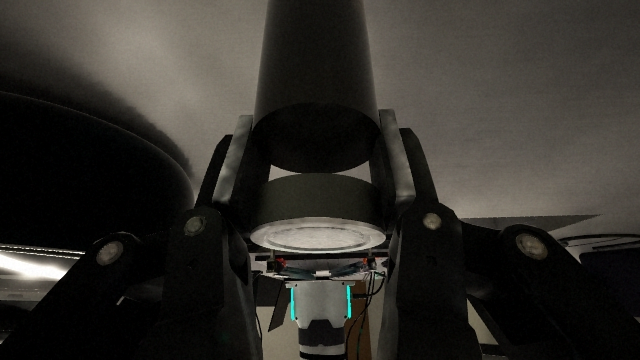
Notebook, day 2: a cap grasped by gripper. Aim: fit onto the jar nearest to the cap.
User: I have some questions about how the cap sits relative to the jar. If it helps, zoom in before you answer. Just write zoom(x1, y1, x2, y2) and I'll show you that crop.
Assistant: zoom(200, 40, 470, 310)
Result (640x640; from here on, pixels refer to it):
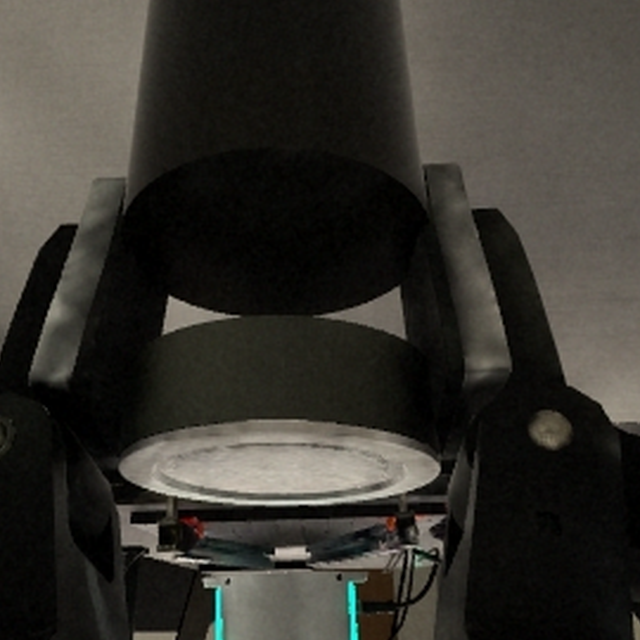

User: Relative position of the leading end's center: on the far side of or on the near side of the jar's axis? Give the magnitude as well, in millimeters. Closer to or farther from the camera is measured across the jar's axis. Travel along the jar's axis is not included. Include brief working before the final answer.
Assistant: Leading end at (280,383), jar at (276,253)
Gap along the axis ≈ 14.8 mm
Pushed straight on, it lands at (279,288)
Its miss has a component of 34.8 px to the far side
Scale that way ≈ 3.64 px/mm
Offset = 34.8 / 3.64 = 9.6 mm
Final answer: 9.6 mm to the far side
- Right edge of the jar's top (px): (429,252)
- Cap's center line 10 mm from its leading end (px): (279,455)
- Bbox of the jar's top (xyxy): [120, 146, 431, 319]
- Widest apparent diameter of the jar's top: 311 px
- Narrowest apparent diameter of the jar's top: 172 px
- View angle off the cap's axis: 69°
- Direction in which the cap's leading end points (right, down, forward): [0.00, -0.90, 0.44]
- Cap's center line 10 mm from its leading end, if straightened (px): (280,455)
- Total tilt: 1°
